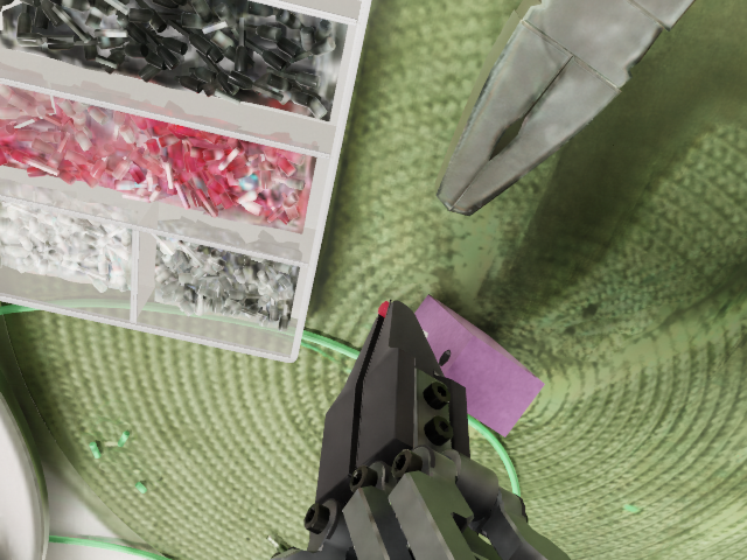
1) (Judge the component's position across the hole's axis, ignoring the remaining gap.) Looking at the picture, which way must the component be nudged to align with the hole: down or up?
Down
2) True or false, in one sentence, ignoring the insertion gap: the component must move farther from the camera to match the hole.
True, it must move farther from the camera.
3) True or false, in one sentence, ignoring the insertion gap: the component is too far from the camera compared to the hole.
False, it is not too far from the camera.
